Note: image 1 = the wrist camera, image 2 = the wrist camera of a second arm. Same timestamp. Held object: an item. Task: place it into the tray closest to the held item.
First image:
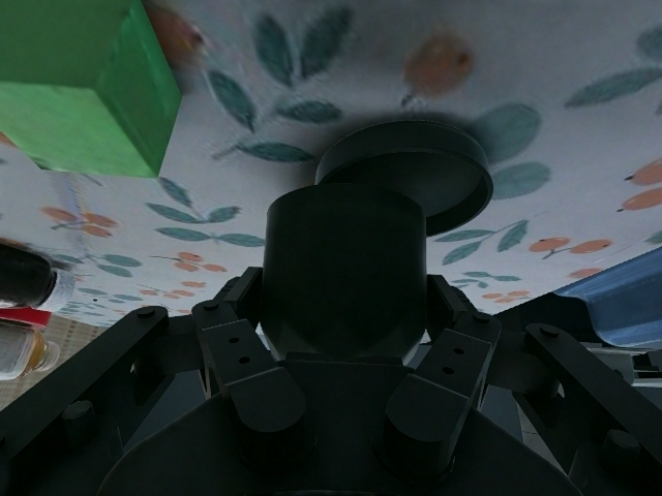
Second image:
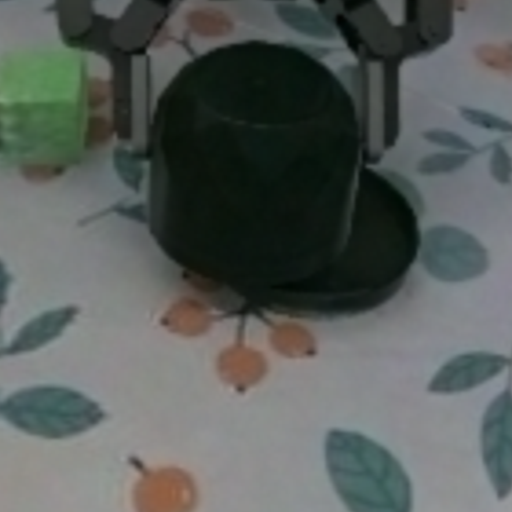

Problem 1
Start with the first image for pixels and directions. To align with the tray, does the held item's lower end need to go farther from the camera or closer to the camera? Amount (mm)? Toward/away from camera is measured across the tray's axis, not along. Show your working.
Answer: The first image: leading end at (345, 225), tray at (398, 205)
The second image: leading end at (248, 212), tray at (312, 220)
Let g be the gap along the axis, d the offset away from the first image's camera, and s the offset to the right in the first image
s ≈ -26.1 mm
In the first image it looks 7.9 mm out along the axis: 0.86 g + 0.5 d + 0.05 s = 7.9
In the second image it looks -1.1 mm out along the axis: 0.71 g - 0.67 d + 0.22 s = -1.1
Solving: g = 9.1 mm, d = 2.7 mm
Answer: Closer, 2.7 mm
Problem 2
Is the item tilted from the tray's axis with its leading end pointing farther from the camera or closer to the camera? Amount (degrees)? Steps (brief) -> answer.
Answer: If it were straight, the item would be seen about 63° from end-on
It's seen about 65° from end-on
Its back end leans 65 - 63 = 2° farther from the camera, so its leading end points closer to the camera
Answer: Closer, 2 degrees
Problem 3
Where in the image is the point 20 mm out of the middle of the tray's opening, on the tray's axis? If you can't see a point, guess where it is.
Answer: (400, 243)
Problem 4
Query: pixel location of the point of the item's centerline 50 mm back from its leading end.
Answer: (342, 328)
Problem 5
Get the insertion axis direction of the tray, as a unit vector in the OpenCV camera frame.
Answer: [0.04, -0.92, 0.39]
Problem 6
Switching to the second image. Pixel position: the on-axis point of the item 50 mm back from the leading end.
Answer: (259, 118)
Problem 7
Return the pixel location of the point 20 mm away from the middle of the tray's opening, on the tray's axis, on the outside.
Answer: (318, 184)
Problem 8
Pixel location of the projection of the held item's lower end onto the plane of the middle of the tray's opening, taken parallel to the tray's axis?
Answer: (247, 228)
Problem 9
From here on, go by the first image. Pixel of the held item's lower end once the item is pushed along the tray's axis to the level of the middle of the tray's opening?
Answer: (345, 209)
